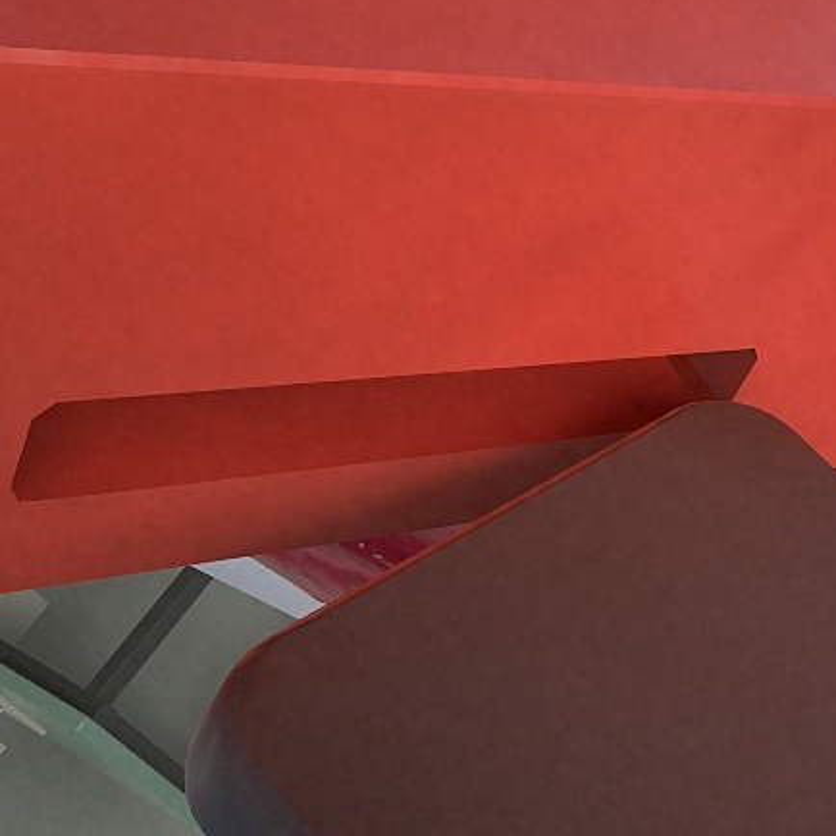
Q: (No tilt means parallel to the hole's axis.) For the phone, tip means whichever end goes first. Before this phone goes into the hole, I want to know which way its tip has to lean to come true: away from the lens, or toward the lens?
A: Away from the lens
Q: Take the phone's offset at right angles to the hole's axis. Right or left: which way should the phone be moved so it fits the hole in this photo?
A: right
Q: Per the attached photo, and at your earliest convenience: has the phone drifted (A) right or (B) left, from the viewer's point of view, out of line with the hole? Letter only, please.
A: B
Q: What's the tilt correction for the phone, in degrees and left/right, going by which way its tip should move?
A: 11° right
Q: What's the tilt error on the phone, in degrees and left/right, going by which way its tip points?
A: 11° left
